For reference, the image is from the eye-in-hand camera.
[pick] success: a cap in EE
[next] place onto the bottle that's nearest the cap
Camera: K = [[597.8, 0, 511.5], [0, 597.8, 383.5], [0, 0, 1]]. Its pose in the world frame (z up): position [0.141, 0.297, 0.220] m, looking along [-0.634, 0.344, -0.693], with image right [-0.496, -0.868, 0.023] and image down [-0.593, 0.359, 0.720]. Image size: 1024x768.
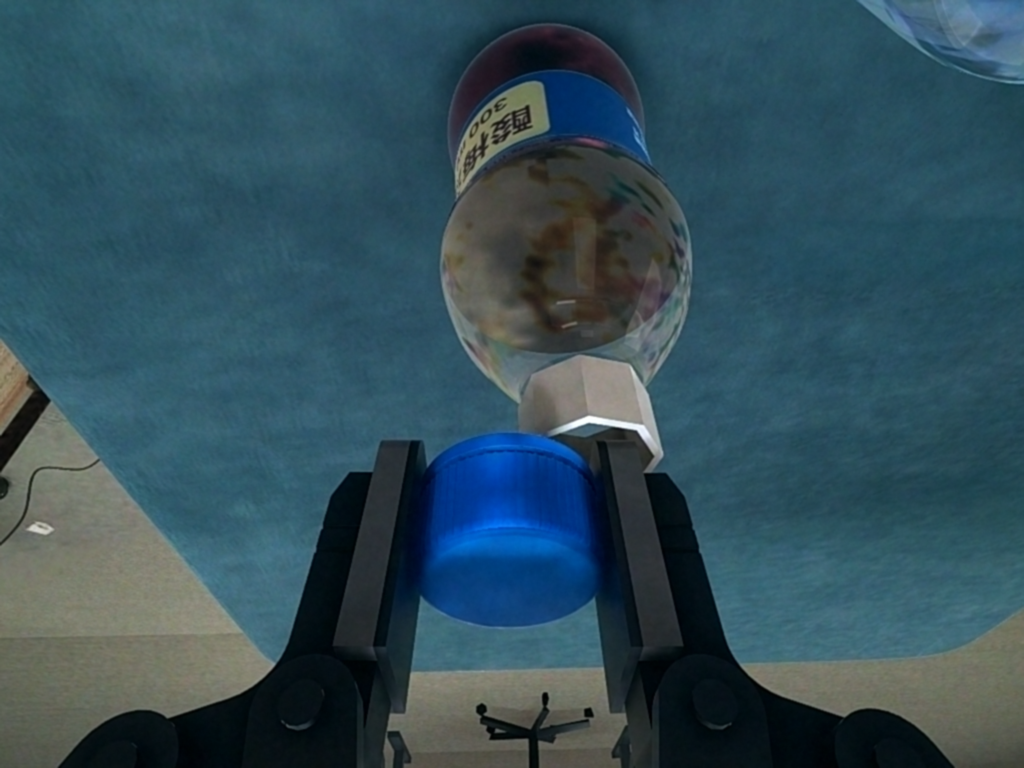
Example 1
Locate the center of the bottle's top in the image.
[590, 462]

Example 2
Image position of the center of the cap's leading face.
[508, 492]

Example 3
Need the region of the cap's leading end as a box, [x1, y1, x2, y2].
[420, 431, 595, 542]

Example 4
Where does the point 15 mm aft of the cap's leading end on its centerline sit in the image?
[509, 568]

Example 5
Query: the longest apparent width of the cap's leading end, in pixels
175 px

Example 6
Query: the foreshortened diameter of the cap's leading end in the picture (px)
111 px

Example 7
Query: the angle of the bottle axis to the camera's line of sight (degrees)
54 degrees

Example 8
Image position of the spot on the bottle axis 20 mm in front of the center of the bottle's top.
[605, 567]

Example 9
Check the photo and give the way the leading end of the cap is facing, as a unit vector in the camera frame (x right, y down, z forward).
[-0.02, -0.66, 0.75]

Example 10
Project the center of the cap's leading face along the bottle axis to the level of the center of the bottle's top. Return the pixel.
[507, 472]

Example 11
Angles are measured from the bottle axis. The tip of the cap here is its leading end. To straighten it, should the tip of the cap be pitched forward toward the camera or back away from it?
The tip should be pitched forward toward the camera.

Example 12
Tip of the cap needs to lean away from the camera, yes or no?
No

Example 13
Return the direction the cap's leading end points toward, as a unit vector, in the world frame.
[-0.08, 0.04, -1.00]

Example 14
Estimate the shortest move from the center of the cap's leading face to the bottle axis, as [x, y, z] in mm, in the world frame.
[-5.0, -14.2, 0.0]

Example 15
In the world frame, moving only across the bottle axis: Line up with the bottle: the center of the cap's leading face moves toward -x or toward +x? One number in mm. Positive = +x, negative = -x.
-5

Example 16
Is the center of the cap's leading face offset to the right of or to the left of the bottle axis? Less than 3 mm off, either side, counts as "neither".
Left

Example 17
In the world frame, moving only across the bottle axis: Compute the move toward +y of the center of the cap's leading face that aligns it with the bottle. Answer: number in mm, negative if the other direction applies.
-14

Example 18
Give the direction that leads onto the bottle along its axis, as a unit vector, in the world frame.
[0.00, 0.00, -1.00]

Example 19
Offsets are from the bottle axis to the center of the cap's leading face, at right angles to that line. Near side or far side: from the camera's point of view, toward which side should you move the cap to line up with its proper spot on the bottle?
Near side

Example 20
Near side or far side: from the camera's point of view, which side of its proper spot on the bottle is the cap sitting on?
Far side
